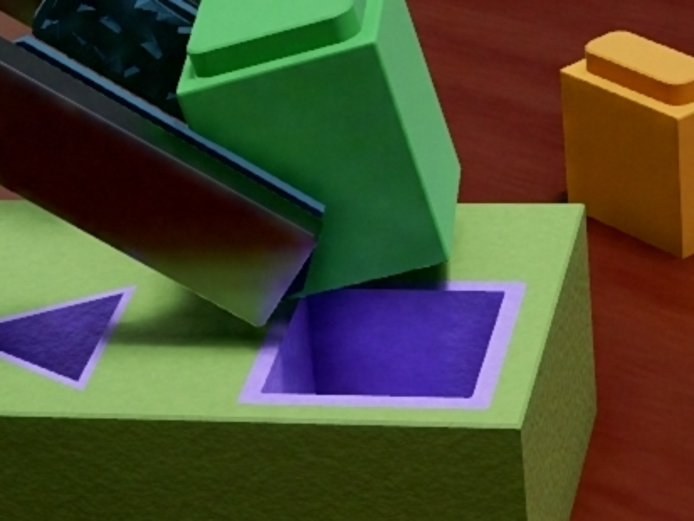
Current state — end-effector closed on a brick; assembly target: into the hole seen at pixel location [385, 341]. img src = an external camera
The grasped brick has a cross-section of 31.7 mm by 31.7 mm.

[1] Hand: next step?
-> Tilt the brick's tail end 12 degrees to the right, pivoting on its bottom. Twist it 7 degrees clockwise, as seen from its tail end. Move the brick 2.2 mm to the right and 23.9 mm nearer to the camera. Then push it straight in.
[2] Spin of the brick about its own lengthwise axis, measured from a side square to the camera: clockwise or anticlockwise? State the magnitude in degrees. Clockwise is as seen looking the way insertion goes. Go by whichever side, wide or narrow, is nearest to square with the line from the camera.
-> Clockwise, 14 degrees
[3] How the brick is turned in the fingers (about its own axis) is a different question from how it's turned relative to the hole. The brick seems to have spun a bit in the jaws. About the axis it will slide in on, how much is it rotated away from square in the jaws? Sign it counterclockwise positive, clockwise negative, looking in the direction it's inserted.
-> 6°
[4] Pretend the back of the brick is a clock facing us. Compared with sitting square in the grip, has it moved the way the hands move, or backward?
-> It has moved backward, 6°.
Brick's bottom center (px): (360, 236)
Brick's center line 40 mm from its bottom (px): (281, 14)
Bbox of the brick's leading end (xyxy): [255, 167, 461, 308]
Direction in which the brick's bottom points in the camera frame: [0.33, 0.81, 0.48]
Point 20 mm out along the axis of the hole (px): (373, 226)
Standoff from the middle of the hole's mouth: 5.8 mm
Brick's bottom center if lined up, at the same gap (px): (381, 308)
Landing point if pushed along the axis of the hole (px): (363, 269)
